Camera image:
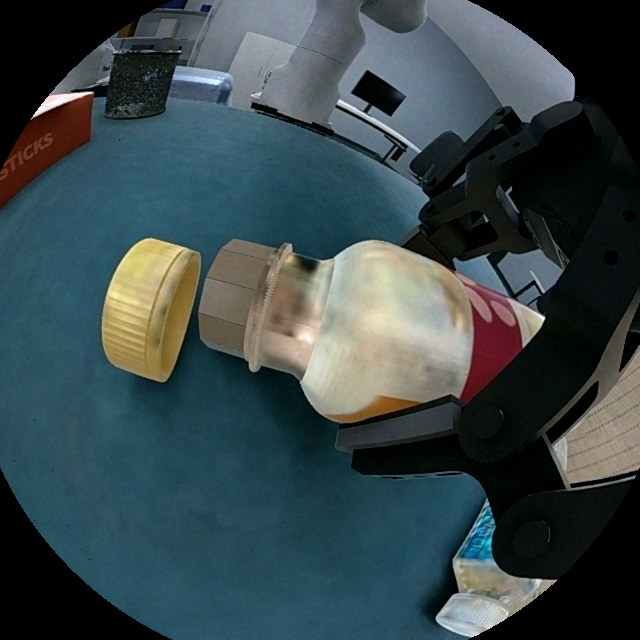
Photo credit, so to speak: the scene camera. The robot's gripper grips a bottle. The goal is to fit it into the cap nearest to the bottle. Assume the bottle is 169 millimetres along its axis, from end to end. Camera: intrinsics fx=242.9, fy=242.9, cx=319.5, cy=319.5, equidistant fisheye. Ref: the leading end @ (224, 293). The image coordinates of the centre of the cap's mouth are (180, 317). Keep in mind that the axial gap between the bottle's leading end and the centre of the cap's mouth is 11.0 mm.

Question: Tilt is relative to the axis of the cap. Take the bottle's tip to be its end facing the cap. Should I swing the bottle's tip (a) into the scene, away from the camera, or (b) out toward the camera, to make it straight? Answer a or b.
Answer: b
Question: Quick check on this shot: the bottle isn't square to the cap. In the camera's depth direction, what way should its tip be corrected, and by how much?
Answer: Toward the camera, 17°
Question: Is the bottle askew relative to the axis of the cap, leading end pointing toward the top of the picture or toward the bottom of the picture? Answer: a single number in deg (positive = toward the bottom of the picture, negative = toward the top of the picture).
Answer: 0
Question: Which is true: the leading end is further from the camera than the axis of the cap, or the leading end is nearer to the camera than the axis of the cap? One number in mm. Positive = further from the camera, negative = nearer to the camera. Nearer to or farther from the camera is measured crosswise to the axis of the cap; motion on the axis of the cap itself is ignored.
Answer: 2
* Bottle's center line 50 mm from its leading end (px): (379, 335)
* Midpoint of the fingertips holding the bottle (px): (374, 355)
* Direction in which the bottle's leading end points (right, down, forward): [-0.96, -0.26, -0.08]
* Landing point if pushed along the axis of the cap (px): (191, 283)
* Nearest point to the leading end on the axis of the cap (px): (214, 327)
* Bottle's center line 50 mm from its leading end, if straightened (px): (360, 334)
